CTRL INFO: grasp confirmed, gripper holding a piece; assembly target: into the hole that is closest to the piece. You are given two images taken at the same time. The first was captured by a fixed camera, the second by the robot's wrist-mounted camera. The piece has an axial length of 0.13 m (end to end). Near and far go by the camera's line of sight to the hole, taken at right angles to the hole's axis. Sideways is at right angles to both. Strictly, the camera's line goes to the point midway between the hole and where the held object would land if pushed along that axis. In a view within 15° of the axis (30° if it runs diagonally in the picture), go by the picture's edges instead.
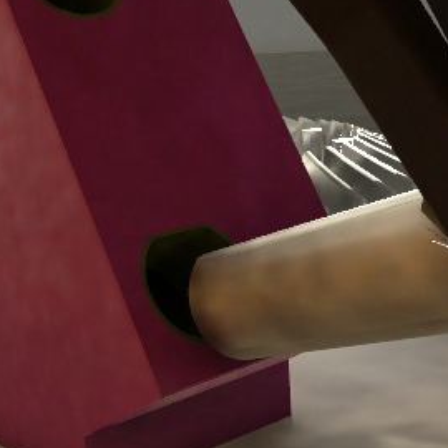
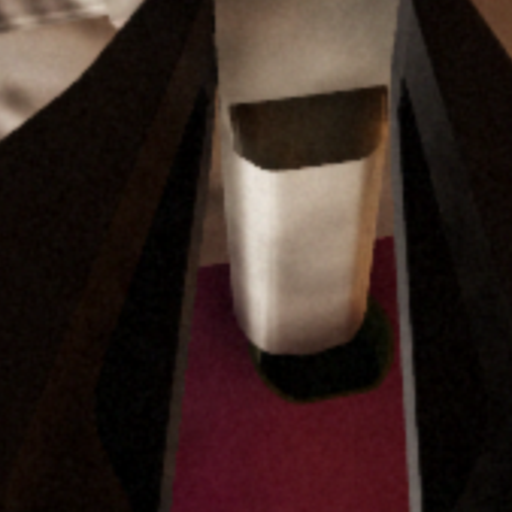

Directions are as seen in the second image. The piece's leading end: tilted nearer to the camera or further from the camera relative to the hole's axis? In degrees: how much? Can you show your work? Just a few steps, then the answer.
Leading end at [299, 306]
50 mm back along its center line: [303, 110]
If it were straight, that would be at [302, 182]
The difference has a component of 76.1 px further from the camera
At about 7.71 px/mm, that's 76.1 / 7.71 = 9.9 mm
Its back end leans asin(9.9 / 50) = 11° that way, so its leading end points nearer to the camera
Final answer: Nearer, 11 degrees
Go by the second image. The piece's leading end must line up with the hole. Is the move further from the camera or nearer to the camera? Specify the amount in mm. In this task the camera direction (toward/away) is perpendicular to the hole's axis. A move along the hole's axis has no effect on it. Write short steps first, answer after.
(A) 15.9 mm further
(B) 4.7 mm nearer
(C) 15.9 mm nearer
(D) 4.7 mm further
The second image: leading end at [299, 306], hole at [322, 342]
The first image: leading end at [234, 299], hole at [199, 279]
Let g be the gap along the axis, d the offset away from the second image's camera, and s the offset to the right in the second image
s ≈ -3.8 mm
In the second image it looks 5.3 mm out along the axis: 0.25 g + 0.97 d + 0.04 s = 5.3
In the first image it looks 3.1 mm out along the axis: 0.62 g - 0.37 d - 0.69 s = 3.1
Solving: g = 3.6 mm, d = 4.7 mm
Final answer: B
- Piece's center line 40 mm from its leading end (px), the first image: [416, 258]
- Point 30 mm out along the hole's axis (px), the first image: [308, 207]
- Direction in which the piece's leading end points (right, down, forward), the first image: [-0.51, 0.22, 0.83]
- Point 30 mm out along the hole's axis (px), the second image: [328, 286]
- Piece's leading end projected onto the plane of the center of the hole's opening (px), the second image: [299, 313]
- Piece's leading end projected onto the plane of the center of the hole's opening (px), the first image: [222, 306]
